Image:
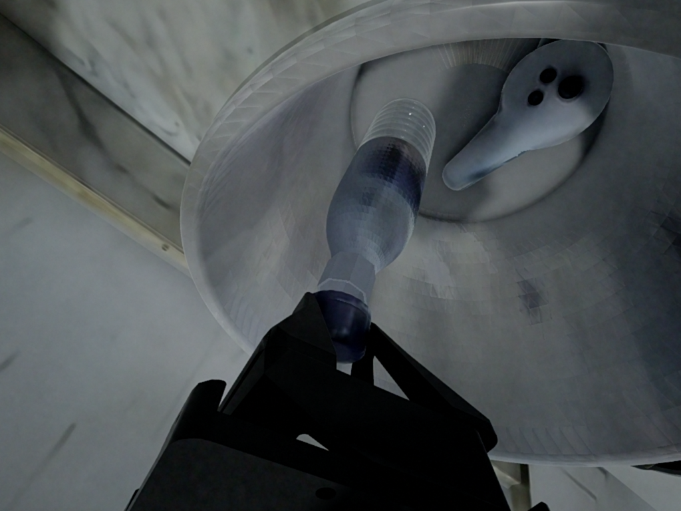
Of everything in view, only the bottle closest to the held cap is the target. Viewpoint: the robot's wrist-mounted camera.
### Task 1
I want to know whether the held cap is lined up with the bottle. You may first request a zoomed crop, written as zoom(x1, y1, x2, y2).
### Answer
zoom(290, 240, 410, 360)
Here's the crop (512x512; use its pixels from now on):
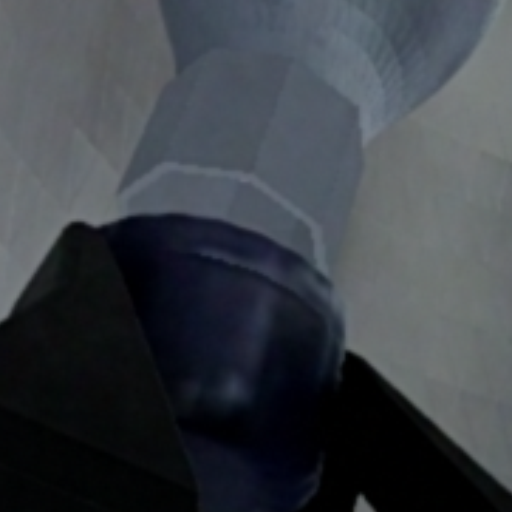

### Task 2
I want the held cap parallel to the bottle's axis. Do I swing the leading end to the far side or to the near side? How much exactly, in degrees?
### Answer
4° to the far side

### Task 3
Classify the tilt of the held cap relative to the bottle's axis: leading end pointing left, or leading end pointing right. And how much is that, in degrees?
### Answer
5° left

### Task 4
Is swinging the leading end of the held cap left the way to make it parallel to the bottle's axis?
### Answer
no

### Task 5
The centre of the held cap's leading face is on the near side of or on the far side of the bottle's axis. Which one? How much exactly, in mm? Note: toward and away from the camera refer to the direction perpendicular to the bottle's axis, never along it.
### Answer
6 mm to the near side

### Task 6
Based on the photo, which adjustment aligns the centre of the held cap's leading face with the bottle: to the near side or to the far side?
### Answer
far side

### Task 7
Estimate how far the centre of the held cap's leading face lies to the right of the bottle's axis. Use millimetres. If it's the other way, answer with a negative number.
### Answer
0

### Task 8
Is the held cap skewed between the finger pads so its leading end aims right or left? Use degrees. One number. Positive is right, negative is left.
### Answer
0
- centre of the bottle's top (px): (222, 240)
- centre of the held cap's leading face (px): (209, 285)
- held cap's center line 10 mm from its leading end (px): (190, 358)
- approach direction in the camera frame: [0.29, -0.68, 0.67]
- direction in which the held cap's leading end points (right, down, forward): [0.22, -0.75, 0.62]
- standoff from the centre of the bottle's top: 11 mm
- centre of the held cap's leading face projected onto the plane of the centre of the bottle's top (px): (234, 216)
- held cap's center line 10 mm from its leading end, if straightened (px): (184, 353)
